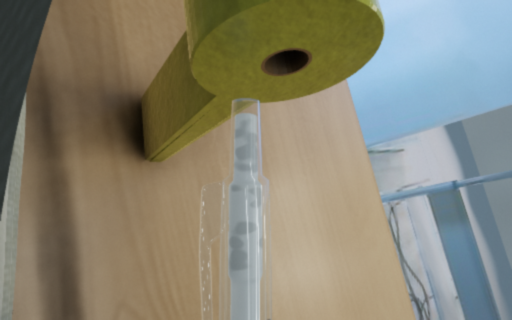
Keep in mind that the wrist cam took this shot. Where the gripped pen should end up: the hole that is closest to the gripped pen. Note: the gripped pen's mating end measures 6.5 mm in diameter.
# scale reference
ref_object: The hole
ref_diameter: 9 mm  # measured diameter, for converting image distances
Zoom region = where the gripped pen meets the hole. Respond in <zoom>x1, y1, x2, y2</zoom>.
<zoom>70, 10, 380, 320</zoom>
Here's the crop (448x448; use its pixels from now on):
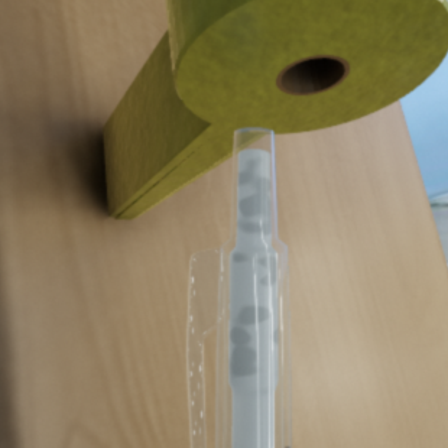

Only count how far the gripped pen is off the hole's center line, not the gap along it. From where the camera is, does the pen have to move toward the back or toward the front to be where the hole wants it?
front

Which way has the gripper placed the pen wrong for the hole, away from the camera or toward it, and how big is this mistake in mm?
Away from the camera, 0.9 mm.
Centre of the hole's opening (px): (312, 76)

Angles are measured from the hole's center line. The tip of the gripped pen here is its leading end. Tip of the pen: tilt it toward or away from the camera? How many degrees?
Away, 8°

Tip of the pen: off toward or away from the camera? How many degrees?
Toward, 8°
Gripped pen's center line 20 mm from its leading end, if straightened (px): (275, 273)
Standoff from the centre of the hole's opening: 6.0 mm
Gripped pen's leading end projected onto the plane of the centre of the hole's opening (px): (248, 91)
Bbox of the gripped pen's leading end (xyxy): [233, 125, 274, 136]
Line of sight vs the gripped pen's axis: 75°

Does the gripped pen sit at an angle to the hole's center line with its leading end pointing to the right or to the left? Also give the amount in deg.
Right, 9°

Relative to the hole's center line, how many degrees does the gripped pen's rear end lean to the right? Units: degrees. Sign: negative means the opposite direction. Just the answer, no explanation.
-9
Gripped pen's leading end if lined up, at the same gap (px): (320, 116)
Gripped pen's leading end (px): (254, 130)
